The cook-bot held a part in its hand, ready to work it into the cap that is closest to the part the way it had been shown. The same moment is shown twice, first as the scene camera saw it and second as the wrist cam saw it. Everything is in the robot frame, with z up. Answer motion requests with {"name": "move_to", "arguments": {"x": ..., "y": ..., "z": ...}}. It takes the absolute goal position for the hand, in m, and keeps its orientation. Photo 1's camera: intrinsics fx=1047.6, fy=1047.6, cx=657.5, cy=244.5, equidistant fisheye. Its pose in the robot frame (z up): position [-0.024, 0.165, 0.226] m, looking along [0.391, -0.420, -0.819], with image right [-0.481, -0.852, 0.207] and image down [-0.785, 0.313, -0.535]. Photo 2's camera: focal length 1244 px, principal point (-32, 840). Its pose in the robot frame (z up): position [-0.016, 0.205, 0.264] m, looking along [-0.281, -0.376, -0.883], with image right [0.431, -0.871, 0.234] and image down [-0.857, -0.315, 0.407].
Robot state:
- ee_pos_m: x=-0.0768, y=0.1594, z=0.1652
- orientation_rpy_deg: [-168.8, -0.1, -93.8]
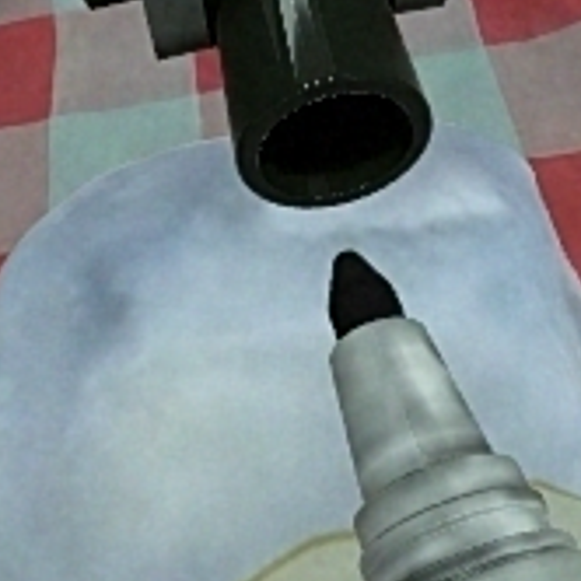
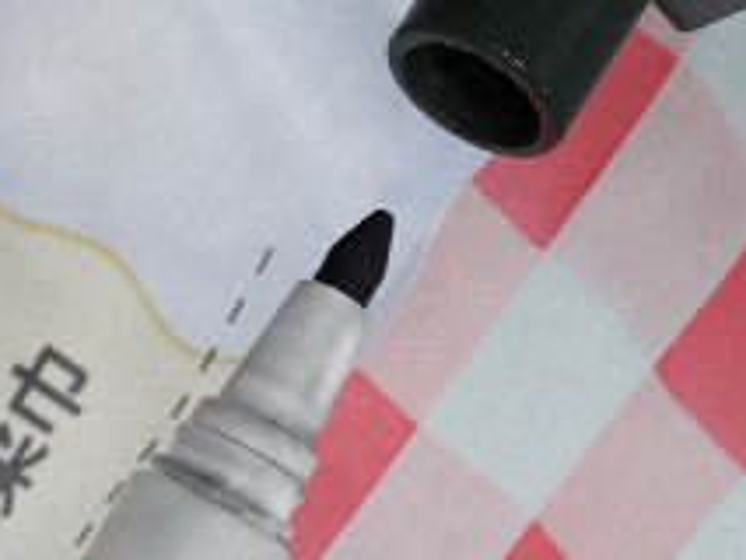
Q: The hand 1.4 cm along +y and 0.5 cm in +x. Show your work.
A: Now at x=-0.0768, y=0.1594, z=0.1652
Move by x=0.0050, y=0.0140, z=0.0000
x: -0.0768 + 0.0050 = -0.0718
y: 0.1594 + 0.0140 = 0.1734
z: 0.1652 + 0.0000 = 0.1652
Final answer: {"name": "move_to", "arguments": {"x": -0.0718, "y": 0.1734, "z": 0.1652}}
